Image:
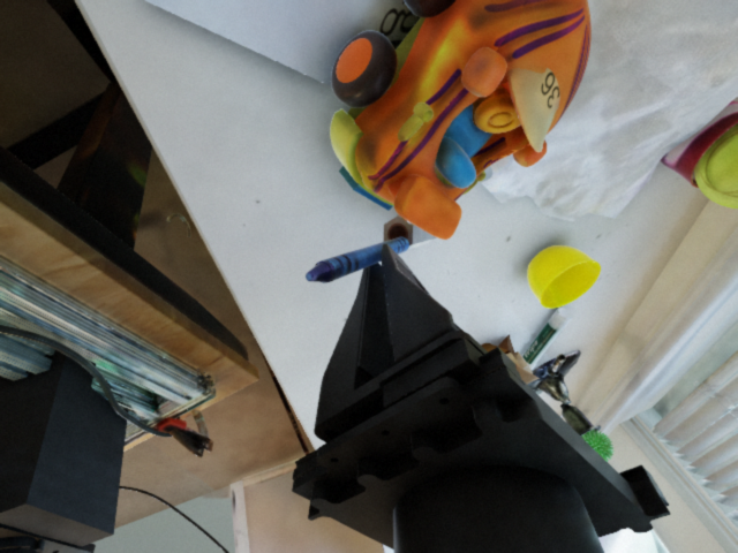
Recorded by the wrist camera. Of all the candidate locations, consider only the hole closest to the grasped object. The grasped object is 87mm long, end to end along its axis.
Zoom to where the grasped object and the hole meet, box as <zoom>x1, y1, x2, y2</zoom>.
<zoom>340, 180, 460, 300</zoom>
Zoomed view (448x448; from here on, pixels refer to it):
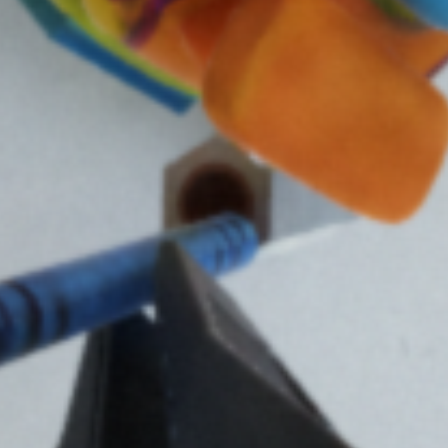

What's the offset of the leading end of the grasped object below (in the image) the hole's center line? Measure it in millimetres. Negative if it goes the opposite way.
+6.0

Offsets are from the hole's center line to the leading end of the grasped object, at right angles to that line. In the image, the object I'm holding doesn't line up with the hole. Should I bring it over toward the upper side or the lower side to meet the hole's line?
upper

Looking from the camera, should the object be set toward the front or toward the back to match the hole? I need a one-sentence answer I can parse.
It should be set toward the back.

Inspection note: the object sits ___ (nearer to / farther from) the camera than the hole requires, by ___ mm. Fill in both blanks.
Nearer to, 2.0 mm

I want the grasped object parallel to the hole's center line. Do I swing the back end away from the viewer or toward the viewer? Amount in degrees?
1 deg away

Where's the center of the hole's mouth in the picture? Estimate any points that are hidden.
[215, 204]

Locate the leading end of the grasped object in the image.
[230, 242]

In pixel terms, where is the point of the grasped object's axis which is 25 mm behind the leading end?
[159, 267]

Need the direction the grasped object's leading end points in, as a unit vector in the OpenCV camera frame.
[0.45, -0.20, 0.87]

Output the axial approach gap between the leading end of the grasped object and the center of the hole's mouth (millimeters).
2.1

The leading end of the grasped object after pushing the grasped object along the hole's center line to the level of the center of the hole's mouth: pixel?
[236, 240]
